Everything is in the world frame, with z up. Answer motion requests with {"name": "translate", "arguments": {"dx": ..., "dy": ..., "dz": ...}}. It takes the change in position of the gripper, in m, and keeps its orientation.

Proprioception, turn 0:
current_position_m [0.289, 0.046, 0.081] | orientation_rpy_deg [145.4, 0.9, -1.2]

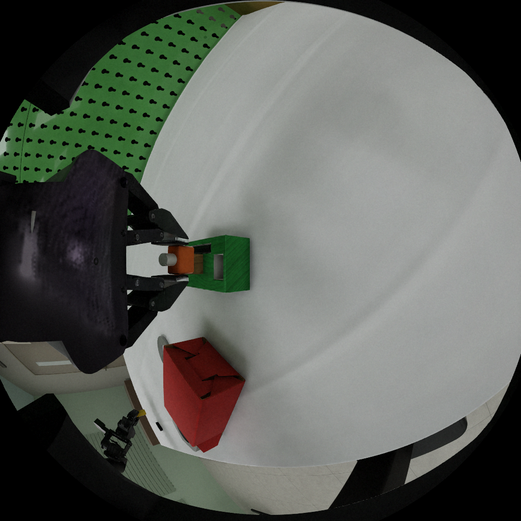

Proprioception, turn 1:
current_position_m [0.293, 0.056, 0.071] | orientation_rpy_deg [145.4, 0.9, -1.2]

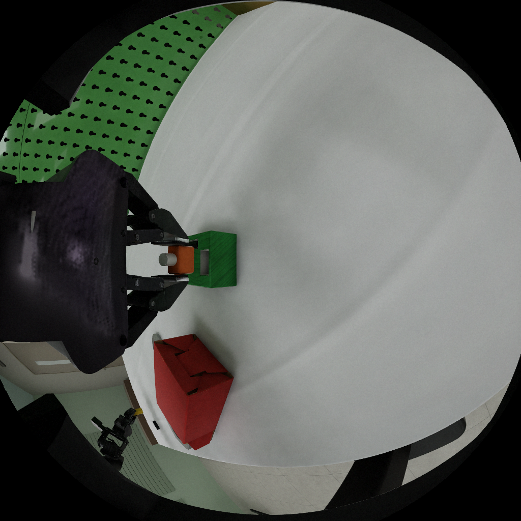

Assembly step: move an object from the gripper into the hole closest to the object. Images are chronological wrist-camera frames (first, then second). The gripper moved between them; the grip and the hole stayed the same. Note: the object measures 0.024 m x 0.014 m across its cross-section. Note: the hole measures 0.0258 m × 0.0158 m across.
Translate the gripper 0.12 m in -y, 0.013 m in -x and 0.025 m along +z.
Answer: {"name": "translate", "arguments": {"dx": -0.013, "dy": -0.120, "dz": 0.025}}

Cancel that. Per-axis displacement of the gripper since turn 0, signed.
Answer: [0.004, 0.010, -0.010]
